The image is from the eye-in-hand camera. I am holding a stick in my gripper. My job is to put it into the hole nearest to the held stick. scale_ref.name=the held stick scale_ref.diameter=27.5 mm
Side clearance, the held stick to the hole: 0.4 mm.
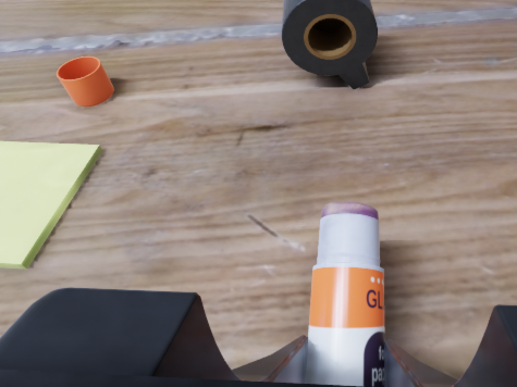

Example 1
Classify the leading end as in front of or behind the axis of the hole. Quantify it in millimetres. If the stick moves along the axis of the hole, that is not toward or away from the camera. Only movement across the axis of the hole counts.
0.3 mm behind
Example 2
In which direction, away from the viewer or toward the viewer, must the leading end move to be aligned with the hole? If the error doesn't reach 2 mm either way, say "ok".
ok
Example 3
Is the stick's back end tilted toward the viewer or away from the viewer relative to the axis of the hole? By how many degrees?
16.6° away
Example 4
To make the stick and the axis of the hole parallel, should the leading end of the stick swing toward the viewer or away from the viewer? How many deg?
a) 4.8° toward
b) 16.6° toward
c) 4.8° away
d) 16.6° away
d
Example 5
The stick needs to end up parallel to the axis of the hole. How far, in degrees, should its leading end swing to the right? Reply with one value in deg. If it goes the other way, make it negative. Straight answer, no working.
-7.9
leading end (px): (349, 208)
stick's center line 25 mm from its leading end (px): (347, 271)
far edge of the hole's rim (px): (332, 56)
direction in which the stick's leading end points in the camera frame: [0.04, -0.88, 0.47]
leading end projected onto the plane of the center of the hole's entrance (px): (330, 38)
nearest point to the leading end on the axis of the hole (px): (349, 207)
